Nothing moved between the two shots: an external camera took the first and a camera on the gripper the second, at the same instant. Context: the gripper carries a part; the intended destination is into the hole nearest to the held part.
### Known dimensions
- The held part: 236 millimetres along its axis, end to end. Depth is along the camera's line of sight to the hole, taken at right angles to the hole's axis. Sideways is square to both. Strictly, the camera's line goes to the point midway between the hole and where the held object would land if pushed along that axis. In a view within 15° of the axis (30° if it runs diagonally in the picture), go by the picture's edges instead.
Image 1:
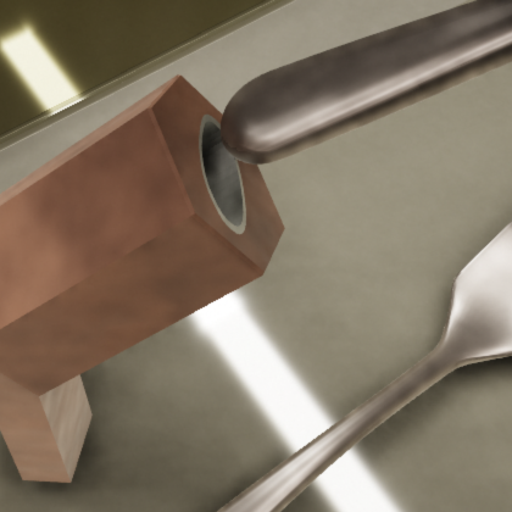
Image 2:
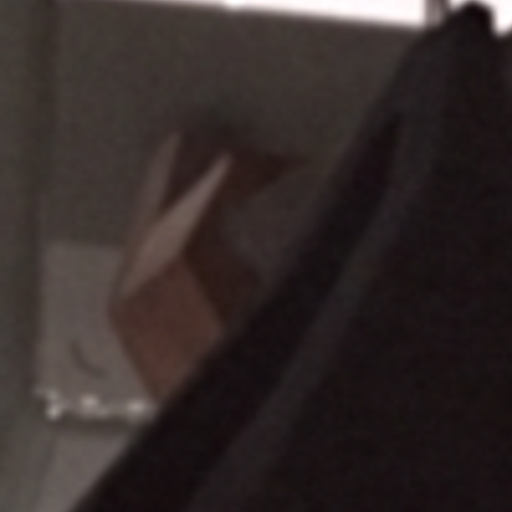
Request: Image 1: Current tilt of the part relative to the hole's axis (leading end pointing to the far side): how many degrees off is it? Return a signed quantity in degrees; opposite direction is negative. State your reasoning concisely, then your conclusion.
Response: If it were straight, the part would be seen about 69° from end-on
It's seen about 75° from end-on
Its back end leans 75 - 69 = 6° to the far side, so its leading end points to the near side
Final answer: -6
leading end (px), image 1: (221, 136)
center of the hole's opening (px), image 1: (221, 171)
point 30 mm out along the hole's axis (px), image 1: (387, 70)
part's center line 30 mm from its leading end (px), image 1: (405, 62)
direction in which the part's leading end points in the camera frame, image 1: [-0.86, 0.29, 0.42]
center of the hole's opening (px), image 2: (292, 253)
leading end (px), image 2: (269, 257)
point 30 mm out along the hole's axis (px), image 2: (368, 202)
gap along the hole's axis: 2.7 mm
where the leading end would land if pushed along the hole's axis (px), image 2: (263, 261)
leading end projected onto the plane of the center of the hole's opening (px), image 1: (207, 144)
